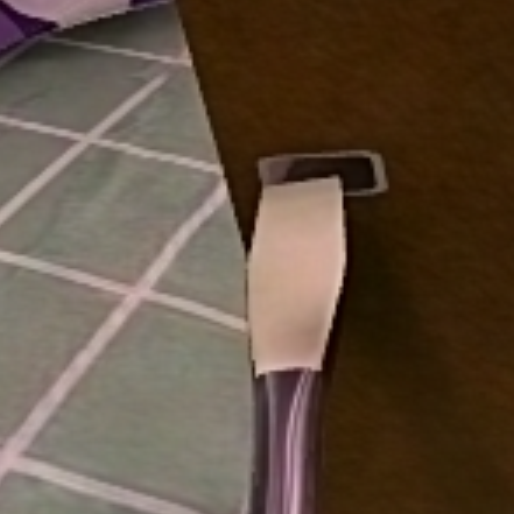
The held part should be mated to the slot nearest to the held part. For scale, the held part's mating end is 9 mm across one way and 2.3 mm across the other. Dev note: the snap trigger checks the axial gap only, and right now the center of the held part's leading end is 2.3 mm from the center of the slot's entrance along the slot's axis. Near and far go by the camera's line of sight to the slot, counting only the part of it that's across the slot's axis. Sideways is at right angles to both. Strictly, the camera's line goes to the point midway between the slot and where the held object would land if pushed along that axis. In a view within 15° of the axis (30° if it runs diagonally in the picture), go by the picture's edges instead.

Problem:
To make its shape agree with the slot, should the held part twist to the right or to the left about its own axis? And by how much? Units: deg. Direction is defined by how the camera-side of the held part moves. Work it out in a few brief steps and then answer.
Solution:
Across its leading end, its midline runs from [262, 191] to [343, 179]
Matched to the slot, that would run from [262, 191] to [343, 178]
So it's rolled about 1° to the right
Answer: 1° left
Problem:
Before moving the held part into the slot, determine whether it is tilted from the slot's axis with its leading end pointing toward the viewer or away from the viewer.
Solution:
Toward
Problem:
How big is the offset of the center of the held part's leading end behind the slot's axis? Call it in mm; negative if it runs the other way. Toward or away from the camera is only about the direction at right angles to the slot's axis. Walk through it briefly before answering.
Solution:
Leading end at [302, 185], slot at [321, 174]
Gap along the axis ≈ 2.3 mm
Pushed straight in, it lands at [308, 174]
Its miss has a component of 6.1 px away from the viewer
Scale that way ≈ 8.52 px/mm
Offset = 6.1 / 8.52 = 0.7 mm
Answer: 0.7
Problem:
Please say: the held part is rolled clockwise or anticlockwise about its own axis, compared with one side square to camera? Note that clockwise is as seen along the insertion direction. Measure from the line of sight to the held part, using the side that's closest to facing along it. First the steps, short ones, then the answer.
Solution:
Across its leading end, its midline runs from [262, 191] to [343, 179]
Square to the camera, that would run from [260, 182] to [344, 187]
So it's rolled about 15° anticlockwise
Answer: Anticlockwise
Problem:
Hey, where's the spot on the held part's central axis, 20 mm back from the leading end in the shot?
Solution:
[294, 334]
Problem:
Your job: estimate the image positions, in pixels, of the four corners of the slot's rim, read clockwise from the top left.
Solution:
[265, 160], [371, 154], [378, 190], [274, 195]
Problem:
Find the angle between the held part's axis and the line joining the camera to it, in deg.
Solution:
39
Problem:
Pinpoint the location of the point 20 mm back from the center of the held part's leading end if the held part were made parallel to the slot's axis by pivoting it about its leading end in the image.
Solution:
[237, 295]
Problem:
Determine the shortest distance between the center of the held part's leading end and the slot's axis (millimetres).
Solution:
1.3
